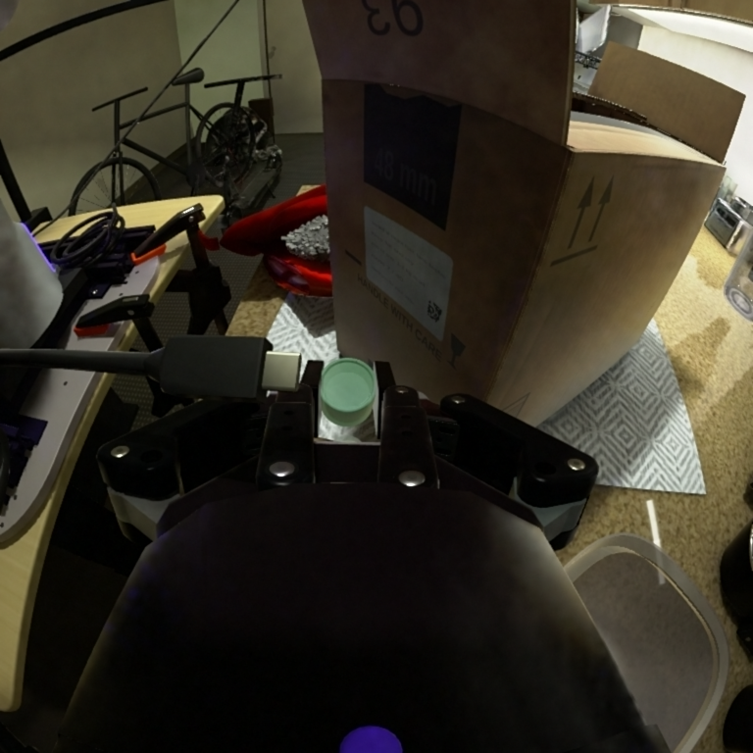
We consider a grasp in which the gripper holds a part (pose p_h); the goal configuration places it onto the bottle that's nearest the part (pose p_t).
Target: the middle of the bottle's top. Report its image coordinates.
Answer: (346, 451)
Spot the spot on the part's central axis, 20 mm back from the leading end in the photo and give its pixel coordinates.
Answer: (347, 384)
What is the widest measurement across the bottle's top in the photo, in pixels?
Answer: 36 px
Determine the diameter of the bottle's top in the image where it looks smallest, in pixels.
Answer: 32 px
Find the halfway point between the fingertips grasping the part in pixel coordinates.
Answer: (347, 383)
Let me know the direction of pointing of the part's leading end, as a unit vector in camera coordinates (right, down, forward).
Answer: [-0.10, 0.43, 0.90]
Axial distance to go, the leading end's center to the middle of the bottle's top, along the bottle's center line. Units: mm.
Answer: 35.0 mm
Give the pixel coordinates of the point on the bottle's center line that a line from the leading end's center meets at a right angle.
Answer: (344, 417)
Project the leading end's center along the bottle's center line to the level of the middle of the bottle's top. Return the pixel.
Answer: (348, 437)
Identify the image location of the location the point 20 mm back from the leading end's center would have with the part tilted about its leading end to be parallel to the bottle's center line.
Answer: (345, 375)
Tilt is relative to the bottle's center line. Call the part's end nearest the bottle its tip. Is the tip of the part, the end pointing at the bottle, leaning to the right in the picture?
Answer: No
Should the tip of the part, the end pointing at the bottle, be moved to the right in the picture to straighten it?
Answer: Yes
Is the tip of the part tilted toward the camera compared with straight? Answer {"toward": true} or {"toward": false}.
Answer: {"toward": false}
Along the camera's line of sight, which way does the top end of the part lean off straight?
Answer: Toward the camera
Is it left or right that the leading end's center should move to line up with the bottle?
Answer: left
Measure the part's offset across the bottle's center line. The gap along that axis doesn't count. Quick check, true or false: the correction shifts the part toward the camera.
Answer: True
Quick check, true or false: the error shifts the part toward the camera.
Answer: False
